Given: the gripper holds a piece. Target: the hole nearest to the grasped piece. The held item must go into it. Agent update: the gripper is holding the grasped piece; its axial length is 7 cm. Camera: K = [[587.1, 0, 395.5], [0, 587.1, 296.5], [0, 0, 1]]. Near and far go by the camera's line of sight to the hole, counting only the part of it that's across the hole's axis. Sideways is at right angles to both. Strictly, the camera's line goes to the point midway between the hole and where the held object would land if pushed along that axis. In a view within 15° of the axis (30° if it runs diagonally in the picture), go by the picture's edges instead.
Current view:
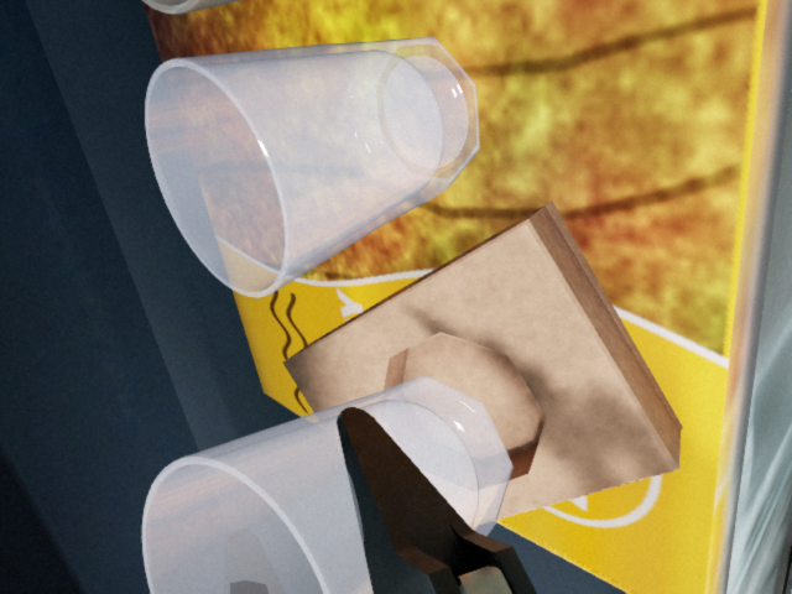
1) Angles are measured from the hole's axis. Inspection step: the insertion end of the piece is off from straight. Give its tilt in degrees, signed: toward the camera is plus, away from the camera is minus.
-2°
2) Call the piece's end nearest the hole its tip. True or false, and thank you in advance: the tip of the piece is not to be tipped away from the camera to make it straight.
True
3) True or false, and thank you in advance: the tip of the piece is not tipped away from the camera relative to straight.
False
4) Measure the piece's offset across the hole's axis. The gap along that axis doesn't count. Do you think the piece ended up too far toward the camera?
No
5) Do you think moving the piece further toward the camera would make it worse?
No
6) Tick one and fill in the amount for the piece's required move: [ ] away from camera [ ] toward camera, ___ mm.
Toward camera, 9 mm
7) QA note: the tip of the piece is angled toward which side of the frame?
Right
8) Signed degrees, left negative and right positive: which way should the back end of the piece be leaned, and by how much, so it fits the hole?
+12°
